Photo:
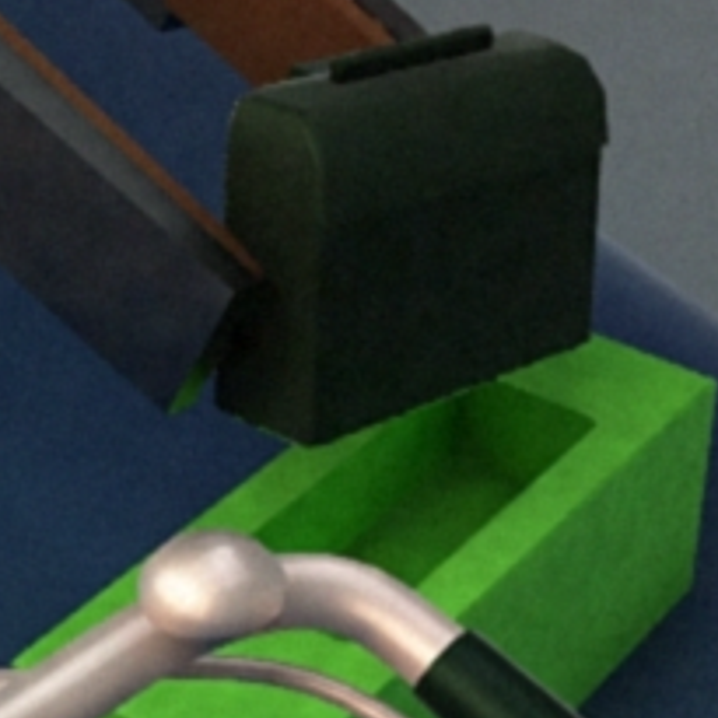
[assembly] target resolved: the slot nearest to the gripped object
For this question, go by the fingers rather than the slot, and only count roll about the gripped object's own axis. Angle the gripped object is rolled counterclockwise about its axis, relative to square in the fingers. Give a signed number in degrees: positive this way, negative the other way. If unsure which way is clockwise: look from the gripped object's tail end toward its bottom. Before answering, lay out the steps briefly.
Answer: Across its bottom, its midline runs from (361, 355) to (462, 396)
Square in the fingers, that would run from (356, 357) to (467, 394)
So it's rolled about 7° clockwise
Answer: -7
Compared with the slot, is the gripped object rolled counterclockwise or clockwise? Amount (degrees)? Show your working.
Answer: Across its bottom, its midline runs from (361, 355) to (462, 396)
Matched to the slot, that would run from (355, 357) to (468, 394)
So it's rolled about 9° clockwise
Answer: Clockwise, 9°
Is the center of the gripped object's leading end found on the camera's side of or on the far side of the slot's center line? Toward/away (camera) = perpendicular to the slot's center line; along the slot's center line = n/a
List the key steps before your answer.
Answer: Bottom at (411, 375), slot at (410, 495)
Gap along the axis ≈ 11.7 mm
Pushed straight in, it lands at (406, 470)
Its miss has a component of 24.7 px away from the camera
Scale that way ≈ 5.74 px/mm
Offset = 24.7 / 5.74 = 4.3 mm
Answer: Far side
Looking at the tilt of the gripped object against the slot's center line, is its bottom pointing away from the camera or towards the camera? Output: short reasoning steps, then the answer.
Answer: Bottom at (411, 375)
30 mm back along its center line: (431, 88)
If it were straight, that would be at (424, 109)
The difference has a component of 26.2 px away from the camera
At about 4.9 px/mm, that's 26.2 / 4.9 = 5.3 mm
Its tail end leans asin(5.3 / 30) = 10° that way, so its bottom points towards the camera
Answer: Towards
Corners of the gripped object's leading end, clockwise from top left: (207, 409), (497, 306), (595, 344), (310, 456)
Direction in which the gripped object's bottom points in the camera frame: [-0.12, 0.91, 0.40]
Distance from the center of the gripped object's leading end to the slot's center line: 4.3 mm
